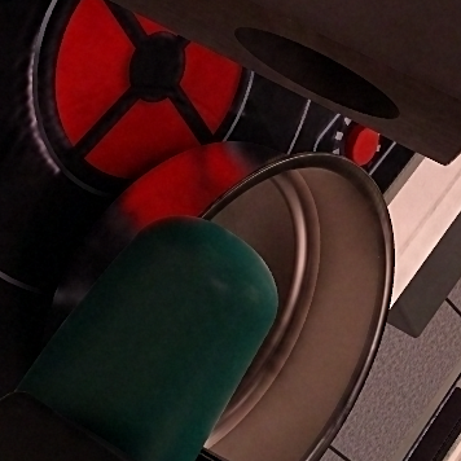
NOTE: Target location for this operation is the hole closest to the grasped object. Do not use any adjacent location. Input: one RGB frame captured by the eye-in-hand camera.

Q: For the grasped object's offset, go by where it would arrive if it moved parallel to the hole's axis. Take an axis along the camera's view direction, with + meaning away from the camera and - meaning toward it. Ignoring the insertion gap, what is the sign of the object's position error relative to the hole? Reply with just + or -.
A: +
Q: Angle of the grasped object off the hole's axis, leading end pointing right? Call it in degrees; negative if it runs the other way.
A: 3
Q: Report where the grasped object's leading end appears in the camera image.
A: (231, 232)
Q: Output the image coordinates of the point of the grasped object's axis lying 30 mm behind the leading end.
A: (117, 419)
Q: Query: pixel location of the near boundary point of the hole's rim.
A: (325, 55)
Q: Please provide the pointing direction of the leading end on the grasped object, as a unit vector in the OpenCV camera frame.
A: [0.52, -0.85, 0.08]
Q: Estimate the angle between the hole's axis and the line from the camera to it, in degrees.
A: 78 degrees
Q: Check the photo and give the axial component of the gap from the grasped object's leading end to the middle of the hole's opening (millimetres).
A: 25.0 mm
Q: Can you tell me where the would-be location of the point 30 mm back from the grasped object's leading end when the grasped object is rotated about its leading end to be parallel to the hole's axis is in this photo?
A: (127, 425)
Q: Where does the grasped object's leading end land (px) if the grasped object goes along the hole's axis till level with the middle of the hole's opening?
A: (314, 76)
